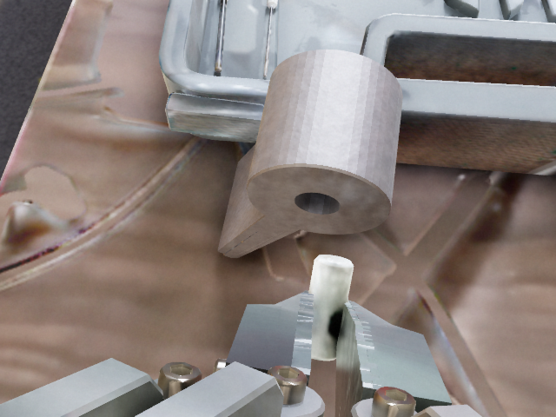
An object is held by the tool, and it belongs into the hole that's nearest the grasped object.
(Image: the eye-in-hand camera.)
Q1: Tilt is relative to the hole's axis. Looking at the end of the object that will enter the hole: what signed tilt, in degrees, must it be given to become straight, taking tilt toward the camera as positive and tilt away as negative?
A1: -33.9°
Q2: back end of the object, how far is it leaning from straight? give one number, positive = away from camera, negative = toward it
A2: +33.9°
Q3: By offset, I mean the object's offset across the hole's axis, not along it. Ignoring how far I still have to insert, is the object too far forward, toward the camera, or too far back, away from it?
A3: It's too far forward.
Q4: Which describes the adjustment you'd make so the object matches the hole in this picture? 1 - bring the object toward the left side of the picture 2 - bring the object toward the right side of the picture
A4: 1
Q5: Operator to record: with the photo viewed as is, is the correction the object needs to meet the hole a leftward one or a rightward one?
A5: Leftward
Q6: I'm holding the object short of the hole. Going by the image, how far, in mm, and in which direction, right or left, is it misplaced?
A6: 6.0 mm, right
